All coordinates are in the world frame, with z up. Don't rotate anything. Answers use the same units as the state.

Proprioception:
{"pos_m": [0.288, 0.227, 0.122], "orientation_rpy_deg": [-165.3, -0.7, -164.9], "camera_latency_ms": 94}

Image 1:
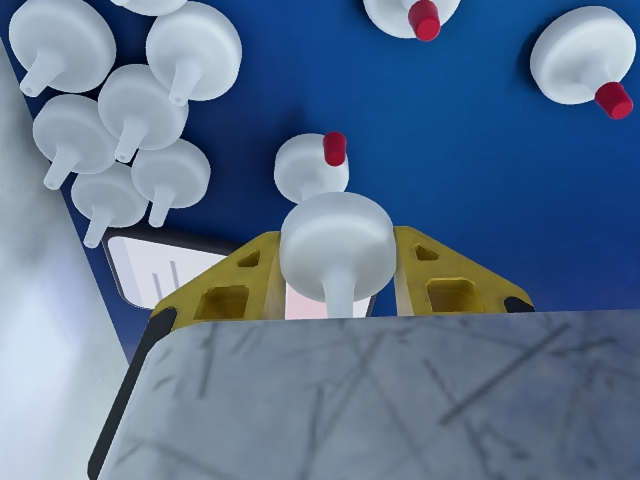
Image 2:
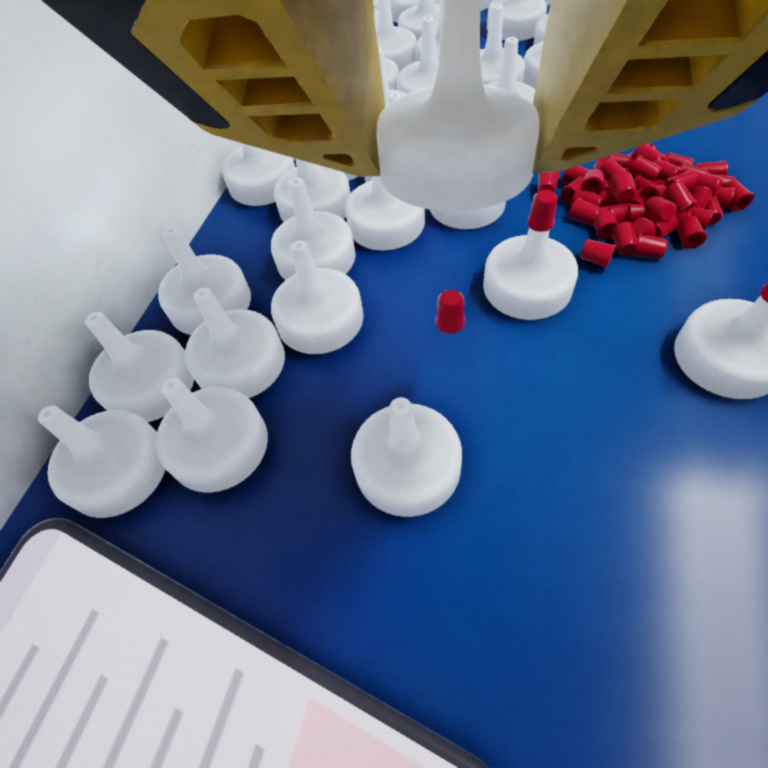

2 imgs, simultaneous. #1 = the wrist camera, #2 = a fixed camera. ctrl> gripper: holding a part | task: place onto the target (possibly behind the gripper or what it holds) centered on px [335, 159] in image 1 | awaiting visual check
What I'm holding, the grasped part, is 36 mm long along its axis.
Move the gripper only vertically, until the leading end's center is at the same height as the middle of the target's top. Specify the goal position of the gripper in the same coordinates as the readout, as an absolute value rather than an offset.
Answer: [0.288, 0.227, 0.084]
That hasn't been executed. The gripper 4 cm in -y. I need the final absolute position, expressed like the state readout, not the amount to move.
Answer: [0.288, 0.187, 0.122]
